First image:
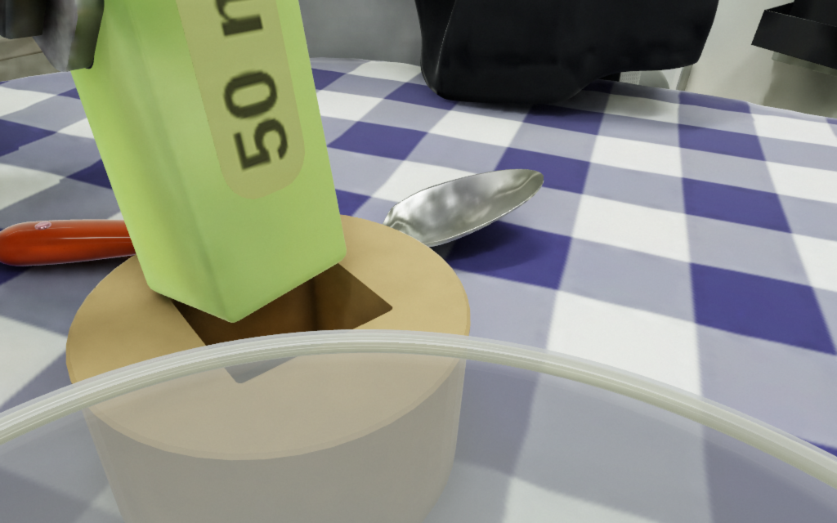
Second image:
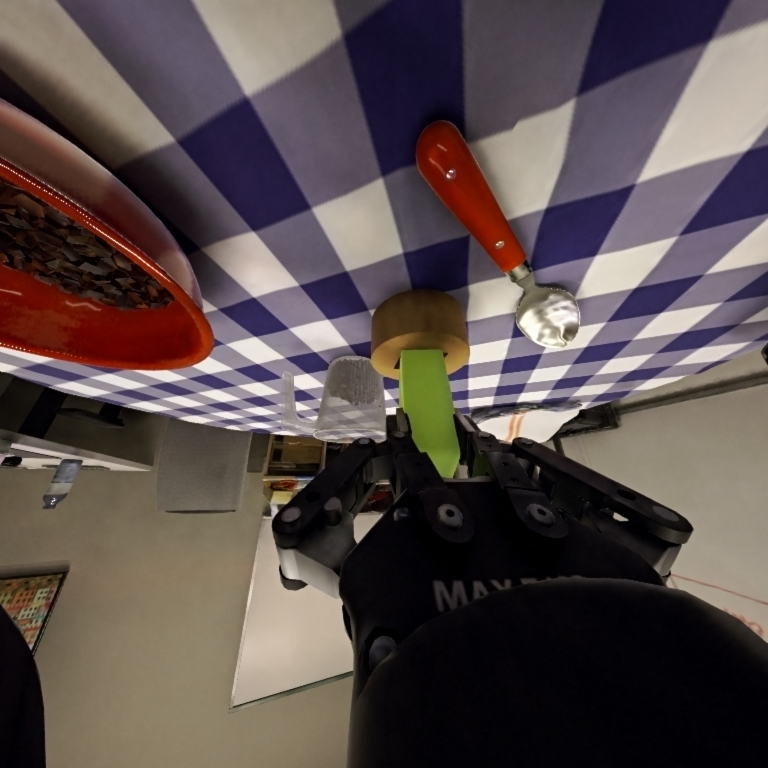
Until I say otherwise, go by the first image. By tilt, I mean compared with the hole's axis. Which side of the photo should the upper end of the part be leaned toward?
The right.
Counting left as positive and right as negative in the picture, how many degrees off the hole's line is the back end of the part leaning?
7°
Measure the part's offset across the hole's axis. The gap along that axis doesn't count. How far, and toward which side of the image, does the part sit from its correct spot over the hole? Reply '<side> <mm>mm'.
left 5.3mm
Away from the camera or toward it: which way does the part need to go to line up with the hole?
toward
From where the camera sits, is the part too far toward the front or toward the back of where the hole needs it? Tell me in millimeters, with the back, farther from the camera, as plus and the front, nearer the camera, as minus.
+4.9 mm
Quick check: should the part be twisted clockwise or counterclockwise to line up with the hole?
clockwise
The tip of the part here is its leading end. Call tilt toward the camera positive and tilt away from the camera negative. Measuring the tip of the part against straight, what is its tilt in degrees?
+9°
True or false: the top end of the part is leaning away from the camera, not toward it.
True
